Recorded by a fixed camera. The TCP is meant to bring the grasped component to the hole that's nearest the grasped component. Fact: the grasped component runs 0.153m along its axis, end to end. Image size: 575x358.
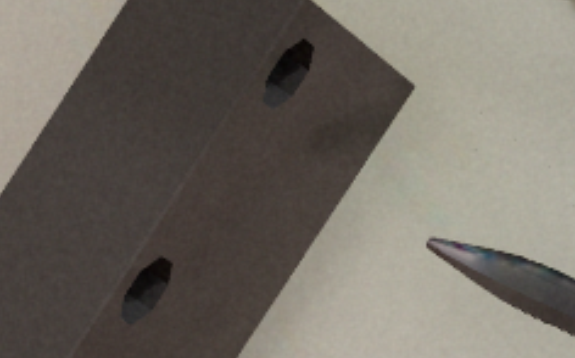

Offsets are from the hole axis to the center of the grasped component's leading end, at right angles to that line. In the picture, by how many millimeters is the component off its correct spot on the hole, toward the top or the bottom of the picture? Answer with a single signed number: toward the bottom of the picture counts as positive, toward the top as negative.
+9.4 mm
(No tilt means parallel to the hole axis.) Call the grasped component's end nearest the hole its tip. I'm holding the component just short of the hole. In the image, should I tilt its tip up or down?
Up
